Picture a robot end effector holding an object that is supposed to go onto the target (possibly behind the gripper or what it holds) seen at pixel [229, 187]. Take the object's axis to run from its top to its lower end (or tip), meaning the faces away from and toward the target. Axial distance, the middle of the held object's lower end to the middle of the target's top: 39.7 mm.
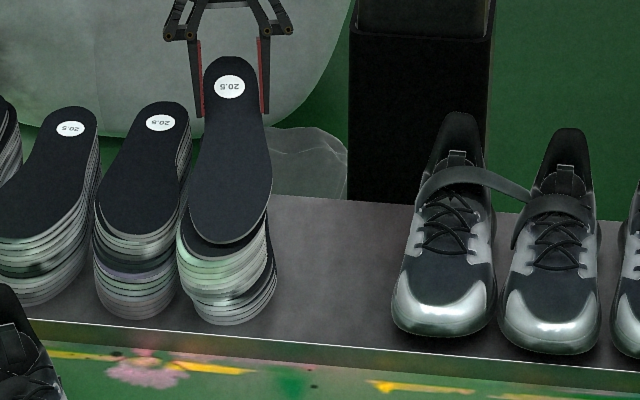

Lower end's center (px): (235, 148)
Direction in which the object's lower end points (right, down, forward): [-0.01, 0.62, 0.78]
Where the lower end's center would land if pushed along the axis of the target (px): (236, 184)
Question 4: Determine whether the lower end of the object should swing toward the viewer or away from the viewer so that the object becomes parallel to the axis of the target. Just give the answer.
Toward
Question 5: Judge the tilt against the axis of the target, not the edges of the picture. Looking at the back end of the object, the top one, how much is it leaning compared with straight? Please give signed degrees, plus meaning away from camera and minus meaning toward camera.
-18°
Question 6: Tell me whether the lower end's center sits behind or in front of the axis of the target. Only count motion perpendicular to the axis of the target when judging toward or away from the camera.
Behind
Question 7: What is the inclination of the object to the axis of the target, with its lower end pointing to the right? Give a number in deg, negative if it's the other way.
0
